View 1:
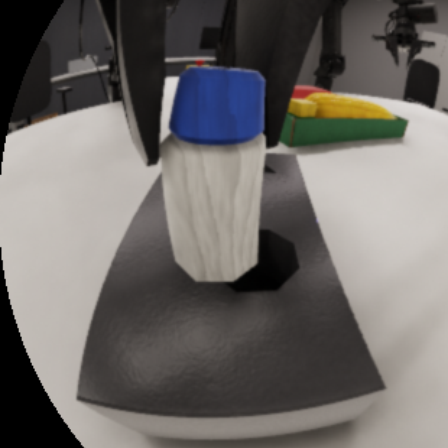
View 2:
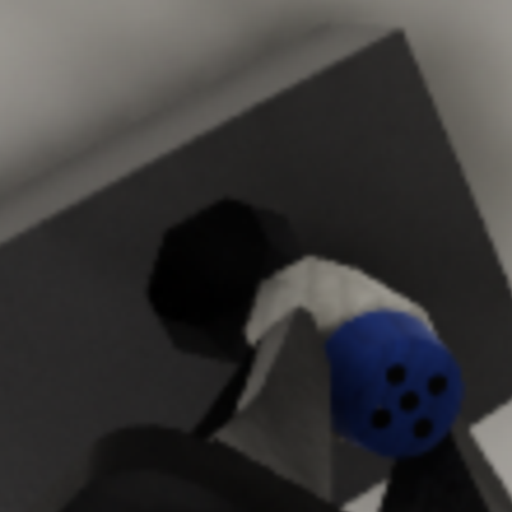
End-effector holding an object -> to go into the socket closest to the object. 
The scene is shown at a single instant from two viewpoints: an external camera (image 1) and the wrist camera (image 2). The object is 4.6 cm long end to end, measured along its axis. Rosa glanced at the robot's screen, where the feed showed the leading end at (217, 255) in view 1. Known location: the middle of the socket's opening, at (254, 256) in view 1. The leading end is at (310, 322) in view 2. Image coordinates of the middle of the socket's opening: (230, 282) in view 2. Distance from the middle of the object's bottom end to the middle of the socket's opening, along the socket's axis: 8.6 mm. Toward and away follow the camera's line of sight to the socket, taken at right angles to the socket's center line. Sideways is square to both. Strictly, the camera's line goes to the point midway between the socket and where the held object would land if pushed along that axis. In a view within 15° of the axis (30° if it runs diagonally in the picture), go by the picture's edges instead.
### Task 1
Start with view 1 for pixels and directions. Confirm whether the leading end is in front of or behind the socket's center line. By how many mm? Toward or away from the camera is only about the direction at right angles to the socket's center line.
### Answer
7 mm in front

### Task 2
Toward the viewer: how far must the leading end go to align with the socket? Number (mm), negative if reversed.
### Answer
-7

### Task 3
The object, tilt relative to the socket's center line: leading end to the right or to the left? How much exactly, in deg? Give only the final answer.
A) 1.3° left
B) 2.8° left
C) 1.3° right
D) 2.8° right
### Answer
B

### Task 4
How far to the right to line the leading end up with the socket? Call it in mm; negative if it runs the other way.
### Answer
11

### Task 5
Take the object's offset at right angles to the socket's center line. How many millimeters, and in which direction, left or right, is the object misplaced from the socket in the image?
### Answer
11 mm, left
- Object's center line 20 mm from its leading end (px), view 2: (347, 352)
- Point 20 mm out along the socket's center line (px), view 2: (265, 311)
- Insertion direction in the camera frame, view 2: [-0.35, -0.16, 0.92]
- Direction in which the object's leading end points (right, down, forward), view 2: [-0.31, -0.13, 0.94]
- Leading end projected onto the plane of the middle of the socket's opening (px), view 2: (293, 309)
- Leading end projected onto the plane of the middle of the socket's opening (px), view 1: (221, 276)

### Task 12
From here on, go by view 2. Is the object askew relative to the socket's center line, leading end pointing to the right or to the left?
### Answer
Right

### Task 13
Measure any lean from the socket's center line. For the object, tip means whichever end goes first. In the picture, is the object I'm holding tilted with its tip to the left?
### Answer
No
